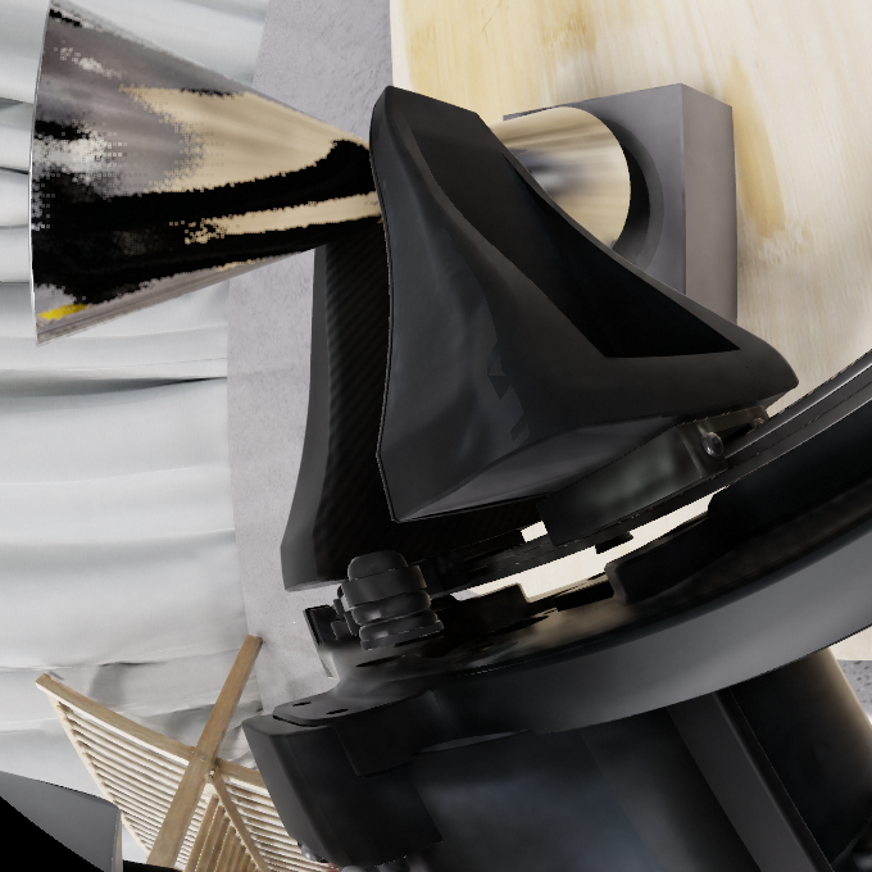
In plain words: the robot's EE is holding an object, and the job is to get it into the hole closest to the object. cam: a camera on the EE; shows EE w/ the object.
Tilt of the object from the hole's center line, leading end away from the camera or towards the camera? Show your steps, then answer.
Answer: Leading end at (558, 190)
50 mm back along its center line: (391, 186)
If it were straight, that would be at (388, 173)
The difference has a component of 4.0 px towards the camera
At about 2.97 px/mm, that's 4.0 / 2.97 = 1.3 mm
Its back end leans asin(1.3 / 50) = 1° that way, so its leading end points away from the camera
So: Away

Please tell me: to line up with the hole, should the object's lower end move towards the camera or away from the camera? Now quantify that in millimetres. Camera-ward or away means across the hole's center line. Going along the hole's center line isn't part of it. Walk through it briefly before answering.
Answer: Leading end at (558, 190), hole at (580, 210)
Gap along the axis ≈ 13.4 mm
Pushed straight in, it lands at (590, 193)
Its miss has a component of 8.5 px towards the camera
Scale that way ≈ 3.01 px/mm
Offset = 8.5 / 3.01 = 2.8 mm
So: Away, 2.8 mm

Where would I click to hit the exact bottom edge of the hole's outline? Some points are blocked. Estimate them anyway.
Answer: (574, 290)

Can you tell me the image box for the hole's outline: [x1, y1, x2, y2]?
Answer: [521, 132, 649, 290]

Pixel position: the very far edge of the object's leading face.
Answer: (497, 187)

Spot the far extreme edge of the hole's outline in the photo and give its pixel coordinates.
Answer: (522, 205)

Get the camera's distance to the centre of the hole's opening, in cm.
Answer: 15.6 cm
